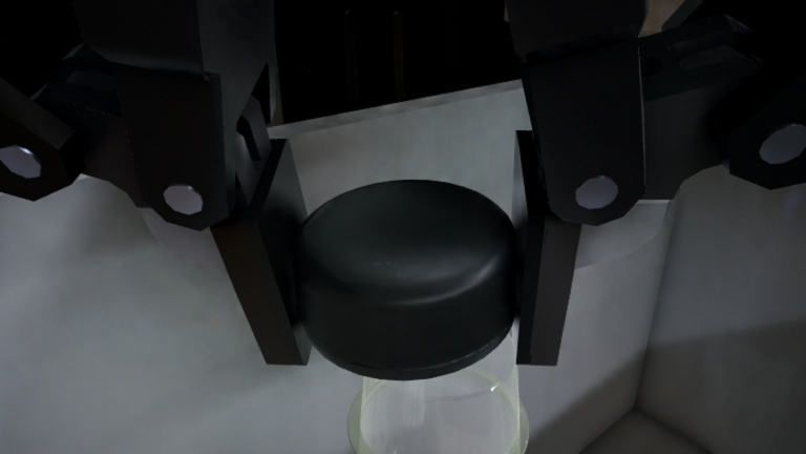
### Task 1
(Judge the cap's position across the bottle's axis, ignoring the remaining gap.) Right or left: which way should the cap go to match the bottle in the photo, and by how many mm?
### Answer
Right, 6.4 mm
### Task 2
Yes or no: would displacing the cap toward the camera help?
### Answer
No
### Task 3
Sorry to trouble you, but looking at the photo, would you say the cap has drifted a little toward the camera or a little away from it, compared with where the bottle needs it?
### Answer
toward
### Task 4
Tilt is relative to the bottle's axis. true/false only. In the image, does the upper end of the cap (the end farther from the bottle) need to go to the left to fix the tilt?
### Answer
false
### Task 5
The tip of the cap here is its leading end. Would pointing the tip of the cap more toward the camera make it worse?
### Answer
No
